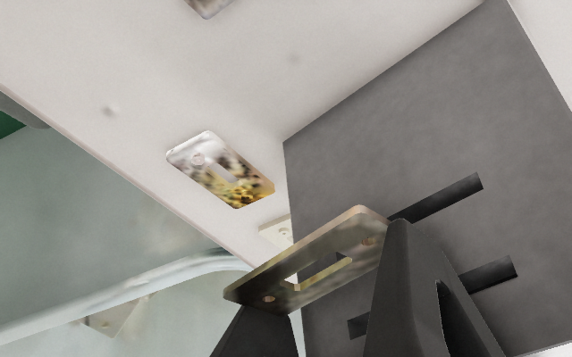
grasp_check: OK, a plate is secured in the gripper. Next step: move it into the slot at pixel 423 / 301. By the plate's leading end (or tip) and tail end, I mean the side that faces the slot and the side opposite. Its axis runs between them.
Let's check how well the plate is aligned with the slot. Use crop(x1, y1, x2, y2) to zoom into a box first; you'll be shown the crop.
crop(222, 7, 572, 357)
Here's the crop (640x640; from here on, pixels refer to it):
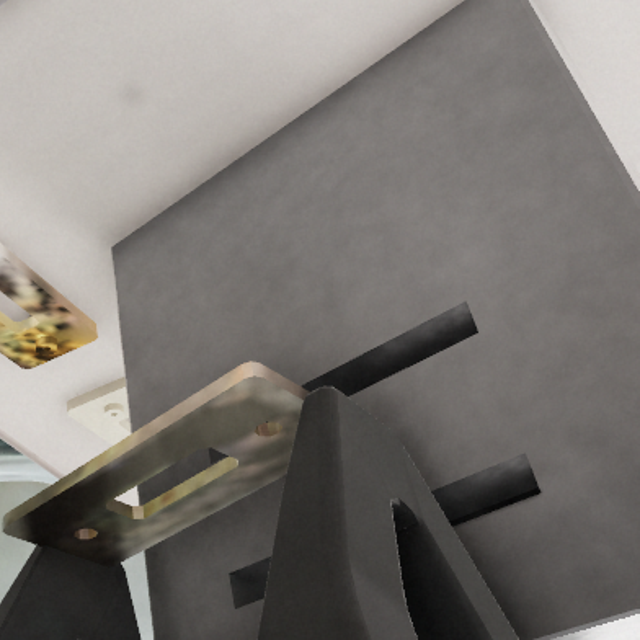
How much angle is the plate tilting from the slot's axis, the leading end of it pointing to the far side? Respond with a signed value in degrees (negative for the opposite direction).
-4
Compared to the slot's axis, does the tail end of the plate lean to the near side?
no
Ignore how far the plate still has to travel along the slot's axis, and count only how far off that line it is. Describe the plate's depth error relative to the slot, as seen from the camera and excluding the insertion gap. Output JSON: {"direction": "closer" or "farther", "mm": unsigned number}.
{"direction": "farther", "mm": 9}
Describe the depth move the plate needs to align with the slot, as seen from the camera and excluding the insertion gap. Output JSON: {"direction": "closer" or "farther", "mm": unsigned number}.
{"direction": "closer", "mm": 9}
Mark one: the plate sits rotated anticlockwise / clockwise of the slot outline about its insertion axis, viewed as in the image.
anticlockwise
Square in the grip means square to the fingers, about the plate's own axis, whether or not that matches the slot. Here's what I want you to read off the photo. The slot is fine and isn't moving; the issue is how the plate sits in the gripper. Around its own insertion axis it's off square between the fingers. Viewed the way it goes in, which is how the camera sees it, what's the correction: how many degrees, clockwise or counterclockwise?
2 degrees clockwise
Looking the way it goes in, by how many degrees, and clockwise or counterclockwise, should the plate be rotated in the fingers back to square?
It should be rotated 2° clockwise back to square.
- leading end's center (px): (222, 501)
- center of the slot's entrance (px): (367, 537)
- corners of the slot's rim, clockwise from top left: (228, 573), (525, 452), (541, 493), (234, 609)
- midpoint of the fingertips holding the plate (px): (203, 485)
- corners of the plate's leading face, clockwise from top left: (107, 556), (359, 420), (362, 433), (108, 569)
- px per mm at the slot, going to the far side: 6.2
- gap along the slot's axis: 21 mm
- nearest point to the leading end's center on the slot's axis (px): (280, 499)
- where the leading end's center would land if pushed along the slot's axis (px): (310, 537)
